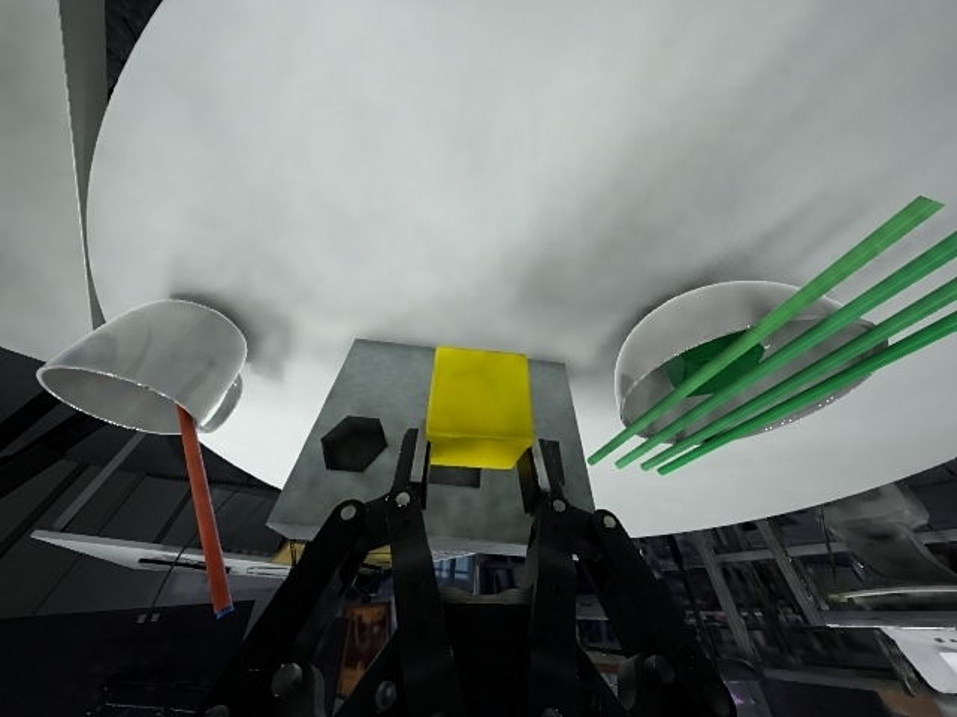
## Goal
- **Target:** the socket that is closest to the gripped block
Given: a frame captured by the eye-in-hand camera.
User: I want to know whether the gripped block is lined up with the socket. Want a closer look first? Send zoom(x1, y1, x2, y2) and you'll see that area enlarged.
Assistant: zoom(340, 310, 580, 550)
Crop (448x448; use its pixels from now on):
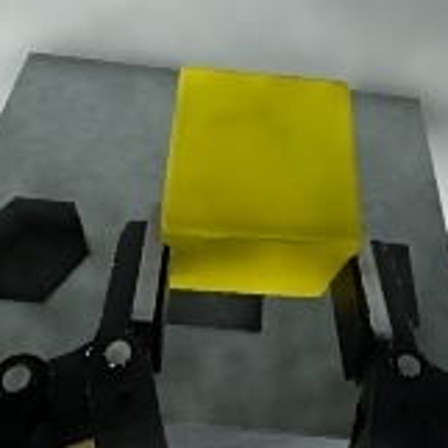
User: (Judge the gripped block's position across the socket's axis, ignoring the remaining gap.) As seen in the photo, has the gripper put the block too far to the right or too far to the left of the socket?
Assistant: It has put it too far to the right.
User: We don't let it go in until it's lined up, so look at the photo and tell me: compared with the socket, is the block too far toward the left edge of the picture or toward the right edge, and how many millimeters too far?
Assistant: Toward the right edge, 13 mm
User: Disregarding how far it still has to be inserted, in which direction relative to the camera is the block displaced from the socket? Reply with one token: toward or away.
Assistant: toward
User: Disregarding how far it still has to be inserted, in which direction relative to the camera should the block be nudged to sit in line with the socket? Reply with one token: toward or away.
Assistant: away
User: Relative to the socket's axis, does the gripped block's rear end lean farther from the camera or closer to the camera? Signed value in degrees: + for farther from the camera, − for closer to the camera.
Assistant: -7
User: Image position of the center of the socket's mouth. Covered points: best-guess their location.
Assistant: x=204, y=263
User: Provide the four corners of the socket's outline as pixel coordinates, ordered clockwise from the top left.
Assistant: x=153, y=203, x=266, y=215, x=261, y=333, x=130, y=321
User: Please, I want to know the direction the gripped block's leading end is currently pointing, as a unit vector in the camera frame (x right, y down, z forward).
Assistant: [-0.12, 0.57, 0.81]
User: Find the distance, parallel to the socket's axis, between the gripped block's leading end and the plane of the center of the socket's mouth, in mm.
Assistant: Unclear from this far: roughly 46 to 71 mm. A closer look would settle it.
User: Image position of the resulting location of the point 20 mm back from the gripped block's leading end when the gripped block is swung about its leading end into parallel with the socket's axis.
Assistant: x=251, y=186
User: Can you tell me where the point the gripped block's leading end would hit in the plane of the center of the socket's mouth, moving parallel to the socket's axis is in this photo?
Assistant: x=231, y=282
